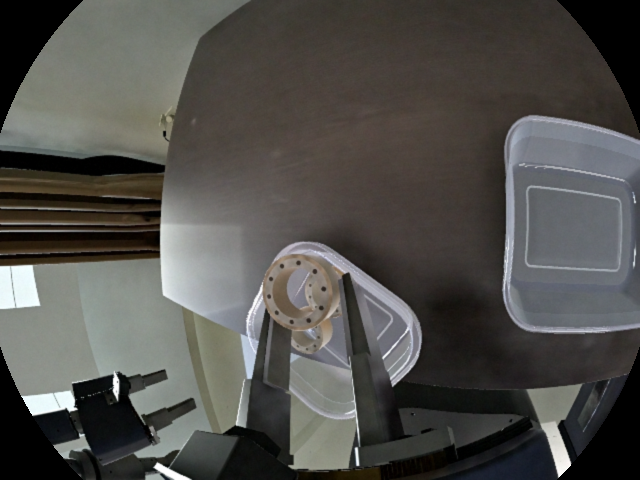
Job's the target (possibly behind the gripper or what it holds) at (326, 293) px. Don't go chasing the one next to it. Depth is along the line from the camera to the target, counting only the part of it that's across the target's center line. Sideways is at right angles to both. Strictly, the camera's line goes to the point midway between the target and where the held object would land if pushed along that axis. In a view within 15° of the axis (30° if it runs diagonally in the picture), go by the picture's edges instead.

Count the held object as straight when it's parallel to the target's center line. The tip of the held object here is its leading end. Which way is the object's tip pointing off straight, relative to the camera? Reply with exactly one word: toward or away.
away
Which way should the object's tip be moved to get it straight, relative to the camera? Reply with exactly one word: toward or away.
toward
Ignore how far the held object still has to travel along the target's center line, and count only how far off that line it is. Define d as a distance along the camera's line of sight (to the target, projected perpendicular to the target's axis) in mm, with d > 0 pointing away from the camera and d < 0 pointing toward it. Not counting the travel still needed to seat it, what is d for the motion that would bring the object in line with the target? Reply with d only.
15.2
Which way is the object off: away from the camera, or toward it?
toward
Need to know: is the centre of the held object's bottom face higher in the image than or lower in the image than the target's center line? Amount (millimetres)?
7.6 mm higher
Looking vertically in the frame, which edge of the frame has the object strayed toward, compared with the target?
The top edge
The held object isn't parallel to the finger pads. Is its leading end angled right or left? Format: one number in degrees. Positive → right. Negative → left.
-1
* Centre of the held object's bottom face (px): (307, 289)
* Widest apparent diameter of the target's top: 52 px
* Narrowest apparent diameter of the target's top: 45 px
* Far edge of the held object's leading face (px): (279, 300)
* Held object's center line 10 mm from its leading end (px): (300, 291)
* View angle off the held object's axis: 23°
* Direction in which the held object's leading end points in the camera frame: [0.32, 0.09, 0.94]
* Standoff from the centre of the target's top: 44.8 mm
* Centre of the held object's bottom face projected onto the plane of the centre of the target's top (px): (338, 277)
